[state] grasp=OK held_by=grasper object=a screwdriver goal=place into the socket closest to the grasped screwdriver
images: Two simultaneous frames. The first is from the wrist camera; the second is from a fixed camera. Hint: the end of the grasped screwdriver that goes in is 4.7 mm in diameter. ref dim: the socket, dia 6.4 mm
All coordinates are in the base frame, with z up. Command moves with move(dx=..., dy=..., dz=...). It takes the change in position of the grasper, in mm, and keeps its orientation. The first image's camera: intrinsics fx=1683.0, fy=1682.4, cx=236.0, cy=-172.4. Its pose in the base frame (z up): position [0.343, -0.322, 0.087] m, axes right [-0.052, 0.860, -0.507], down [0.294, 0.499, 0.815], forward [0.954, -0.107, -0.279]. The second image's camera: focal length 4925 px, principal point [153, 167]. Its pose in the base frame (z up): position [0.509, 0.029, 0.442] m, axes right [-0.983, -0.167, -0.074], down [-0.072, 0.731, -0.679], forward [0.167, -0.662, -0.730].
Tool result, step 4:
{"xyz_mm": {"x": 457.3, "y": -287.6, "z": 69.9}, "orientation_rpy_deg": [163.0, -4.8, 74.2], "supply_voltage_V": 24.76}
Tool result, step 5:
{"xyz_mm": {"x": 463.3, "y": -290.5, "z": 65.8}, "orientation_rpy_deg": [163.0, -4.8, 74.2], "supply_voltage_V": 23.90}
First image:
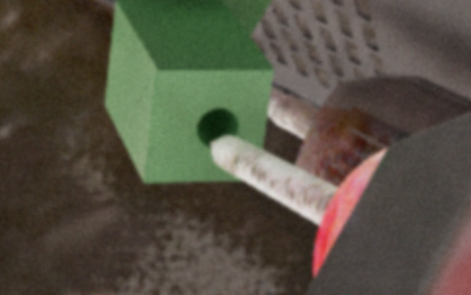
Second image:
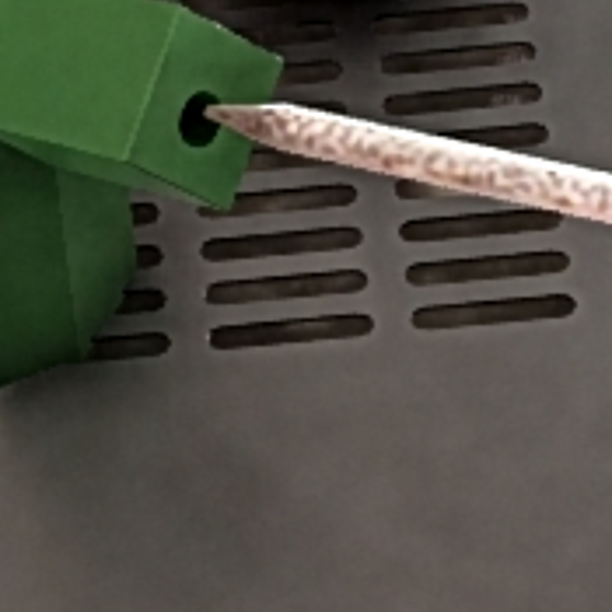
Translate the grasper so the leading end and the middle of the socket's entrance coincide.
move(dx=1.0, dy=-0.8, dz=-2.4)
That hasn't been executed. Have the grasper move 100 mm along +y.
move(dx=0.0, dy=100.0, dz=0.0)
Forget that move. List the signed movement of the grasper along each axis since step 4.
{"x": 6.0, "y": -2.9, "z": -4.1}
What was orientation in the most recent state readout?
[163.0, -4.8, 74.2]
